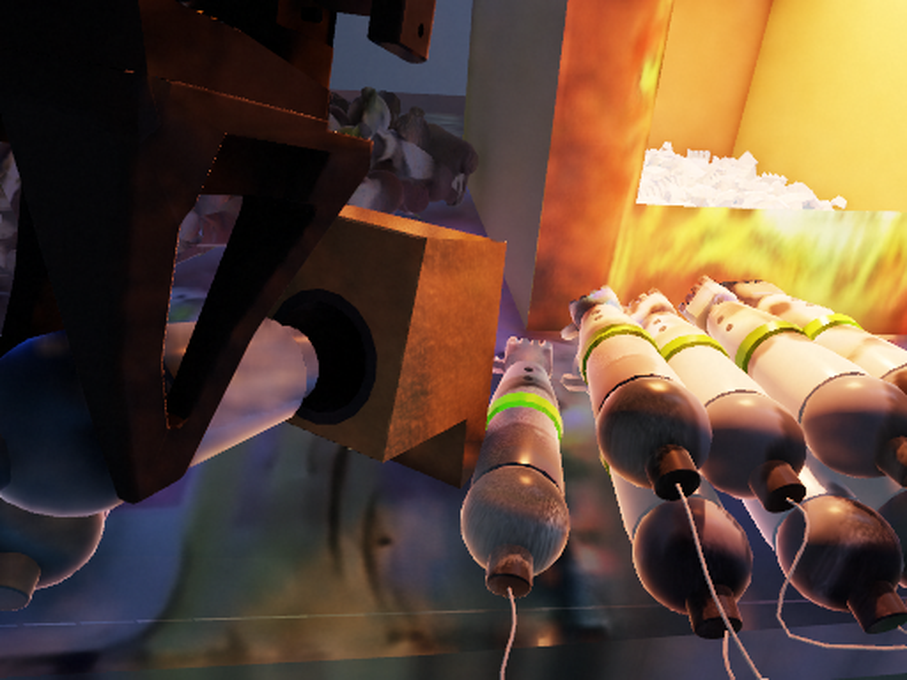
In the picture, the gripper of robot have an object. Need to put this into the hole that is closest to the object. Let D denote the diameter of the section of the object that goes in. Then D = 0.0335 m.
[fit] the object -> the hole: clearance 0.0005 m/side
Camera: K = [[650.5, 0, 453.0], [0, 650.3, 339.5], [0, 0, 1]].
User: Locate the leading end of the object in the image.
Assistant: [287, 363]

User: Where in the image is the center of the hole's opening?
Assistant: [318, 357]

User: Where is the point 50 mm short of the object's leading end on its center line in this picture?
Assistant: [133, 406]

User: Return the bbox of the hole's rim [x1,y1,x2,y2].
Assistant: [274, 301, 365, 412]

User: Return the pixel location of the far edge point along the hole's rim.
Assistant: [276, 366]

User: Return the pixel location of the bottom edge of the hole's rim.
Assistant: [330, 412]

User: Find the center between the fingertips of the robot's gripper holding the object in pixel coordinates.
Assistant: [73, 460]

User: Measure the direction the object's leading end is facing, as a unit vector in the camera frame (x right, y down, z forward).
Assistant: [0.45, -0.15, 0.88]

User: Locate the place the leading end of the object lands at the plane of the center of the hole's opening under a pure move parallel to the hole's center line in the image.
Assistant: [319, 356]

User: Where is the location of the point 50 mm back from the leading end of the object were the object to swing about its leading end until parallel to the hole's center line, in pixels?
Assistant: [135, 396]

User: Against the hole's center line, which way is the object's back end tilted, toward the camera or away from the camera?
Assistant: Away

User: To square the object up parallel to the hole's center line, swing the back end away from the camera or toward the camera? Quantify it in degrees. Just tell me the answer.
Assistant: Toward, 1.6°

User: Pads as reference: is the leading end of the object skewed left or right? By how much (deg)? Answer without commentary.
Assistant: Right, 9.2°
